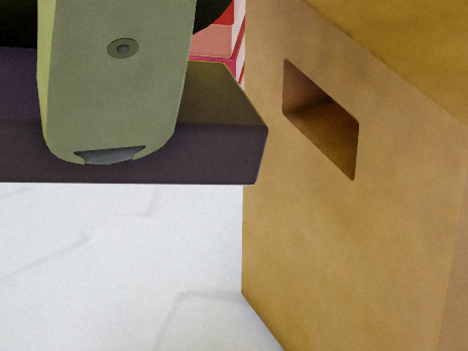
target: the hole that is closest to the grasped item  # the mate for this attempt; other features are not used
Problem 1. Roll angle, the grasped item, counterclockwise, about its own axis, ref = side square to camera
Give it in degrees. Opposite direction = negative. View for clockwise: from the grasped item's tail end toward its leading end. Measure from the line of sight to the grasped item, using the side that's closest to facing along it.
-27
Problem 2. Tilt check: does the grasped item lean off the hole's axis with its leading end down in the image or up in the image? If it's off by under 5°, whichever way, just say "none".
down
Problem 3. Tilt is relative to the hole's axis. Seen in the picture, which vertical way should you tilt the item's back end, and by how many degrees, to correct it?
Down, 15°
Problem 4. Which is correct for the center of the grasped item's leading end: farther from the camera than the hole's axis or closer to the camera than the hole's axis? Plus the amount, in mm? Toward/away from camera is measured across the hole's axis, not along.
closer, 2.8 mm
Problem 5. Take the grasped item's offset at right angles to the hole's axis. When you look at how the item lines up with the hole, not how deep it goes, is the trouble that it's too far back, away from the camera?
No
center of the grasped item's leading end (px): (241, 121)
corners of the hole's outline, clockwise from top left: (283, 56), (359, 122), (354, 183), (281, 113)
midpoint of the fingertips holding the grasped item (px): (91, 126)
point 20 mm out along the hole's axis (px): (230, 138)
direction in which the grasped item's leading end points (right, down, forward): [0.90, 0.02, 0.43]
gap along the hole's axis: 18.0 mm
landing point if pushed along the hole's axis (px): (320, 102)
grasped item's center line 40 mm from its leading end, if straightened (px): (39, 169)
